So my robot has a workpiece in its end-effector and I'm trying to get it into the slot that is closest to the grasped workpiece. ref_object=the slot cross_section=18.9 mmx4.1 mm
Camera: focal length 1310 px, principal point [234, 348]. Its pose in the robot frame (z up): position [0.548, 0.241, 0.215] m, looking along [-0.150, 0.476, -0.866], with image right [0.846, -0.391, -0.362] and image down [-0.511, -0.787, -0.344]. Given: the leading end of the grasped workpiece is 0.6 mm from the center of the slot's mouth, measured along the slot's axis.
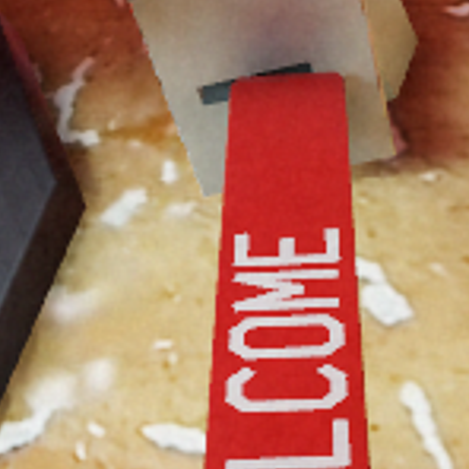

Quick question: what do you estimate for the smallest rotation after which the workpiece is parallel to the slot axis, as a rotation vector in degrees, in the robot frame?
[12, -3, 0]

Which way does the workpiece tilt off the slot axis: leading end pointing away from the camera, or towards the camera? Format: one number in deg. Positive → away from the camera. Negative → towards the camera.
12

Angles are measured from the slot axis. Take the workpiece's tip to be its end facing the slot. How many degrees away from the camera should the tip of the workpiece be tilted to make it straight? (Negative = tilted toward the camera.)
-12°

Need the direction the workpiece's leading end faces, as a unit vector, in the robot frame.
[0.24, 0.86, -0.46]

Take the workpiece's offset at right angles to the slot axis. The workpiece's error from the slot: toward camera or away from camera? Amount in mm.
Toward camera, 1.1 mm.

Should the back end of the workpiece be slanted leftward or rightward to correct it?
It should be slanted rightward.

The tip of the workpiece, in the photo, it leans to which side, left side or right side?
right

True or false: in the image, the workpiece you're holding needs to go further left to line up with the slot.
True

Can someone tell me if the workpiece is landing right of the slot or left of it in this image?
It's landing right of it.

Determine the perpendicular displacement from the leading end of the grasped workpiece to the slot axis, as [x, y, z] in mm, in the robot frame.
[-5.1, 1.6, 0.5]

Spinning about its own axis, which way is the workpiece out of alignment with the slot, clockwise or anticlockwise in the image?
It's out clockwise.

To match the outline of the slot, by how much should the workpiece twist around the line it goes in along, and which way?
Anticlockwise, 9°.
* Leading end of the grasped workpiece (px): [287, 77]
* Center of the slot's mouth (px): [255, 84]
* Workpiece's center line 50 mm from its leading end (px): [287, 260]
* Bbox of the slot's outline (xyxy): [196, 61, 315, 106]
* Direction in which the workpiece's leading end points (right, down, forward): [0.03, -0.64, 0.77]
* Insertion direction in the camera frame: [-0.05, -0.78, 0.62]
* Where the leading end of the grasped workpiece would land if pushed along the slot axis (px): [287, 75]
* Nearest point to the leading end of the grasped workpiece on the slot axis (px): [256, 86]
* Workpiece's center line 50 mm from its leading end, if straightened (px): [316, 315]
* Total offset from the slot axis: 5.4 mm
